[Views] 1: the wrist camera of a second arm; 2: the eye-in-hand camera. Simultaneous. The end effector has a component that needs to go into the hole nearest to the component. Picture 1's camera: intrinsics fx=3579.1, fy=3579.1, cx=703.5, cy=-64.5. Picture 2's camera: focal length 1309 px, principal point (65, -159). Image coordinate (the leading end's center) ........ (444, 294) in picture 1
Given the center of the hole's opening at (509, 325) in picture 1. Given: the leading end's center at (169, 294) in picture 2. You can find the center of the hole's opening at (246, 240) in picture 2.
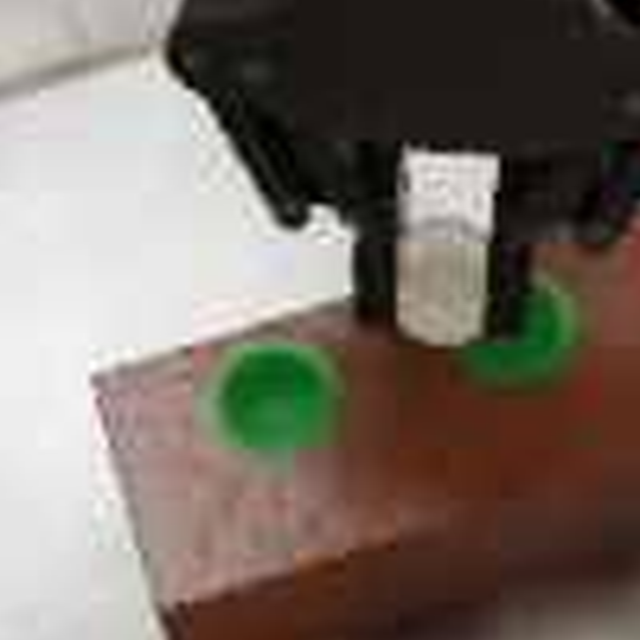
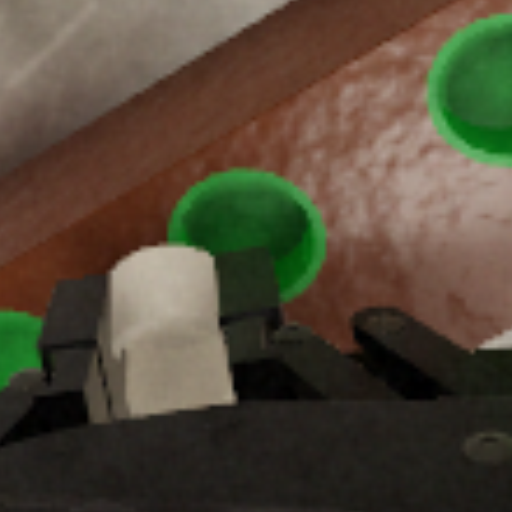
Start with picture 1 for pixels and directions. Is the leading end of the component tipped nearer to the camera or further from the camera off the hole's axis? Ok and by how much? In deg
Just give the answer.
10 deg further
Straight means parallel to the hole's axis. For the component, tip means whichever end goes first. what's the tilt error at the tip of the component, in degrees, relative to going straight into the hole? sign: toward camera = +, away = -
-10°
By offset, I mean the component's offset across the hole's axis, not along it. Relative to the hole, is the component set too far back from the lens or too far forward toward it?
Too far back from the lens, 2 mm.
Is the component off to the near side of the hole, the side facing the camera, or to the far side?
far
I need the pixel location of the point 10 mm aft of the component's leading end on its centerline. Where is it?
(443, 275)
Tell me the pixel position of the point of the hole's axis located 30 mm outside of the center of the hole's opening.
(503, 240)
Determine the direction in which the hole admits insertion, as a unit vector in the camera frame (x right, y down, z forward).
[-0.01, 0.56, 0.83]
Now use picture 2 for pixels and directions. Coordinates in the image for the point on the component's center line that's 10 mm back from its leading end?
(173, 349)
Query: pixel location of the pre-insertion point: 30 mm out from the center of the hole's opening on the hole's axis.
(252, 375)
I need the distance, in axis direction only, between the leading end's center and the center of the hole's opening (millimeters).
10
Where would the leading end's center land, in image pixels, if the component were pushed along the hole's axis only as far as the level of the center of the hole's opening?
(171, 253)
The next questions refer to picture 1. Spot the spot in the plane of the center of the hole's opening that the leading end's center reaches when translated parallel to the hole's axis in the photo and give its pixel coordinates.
(447, 323)
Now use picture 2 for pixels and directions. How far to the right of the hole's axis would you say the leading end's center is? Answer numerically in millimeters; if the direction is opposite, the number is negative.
-11
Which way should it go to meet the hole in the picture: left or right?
Right
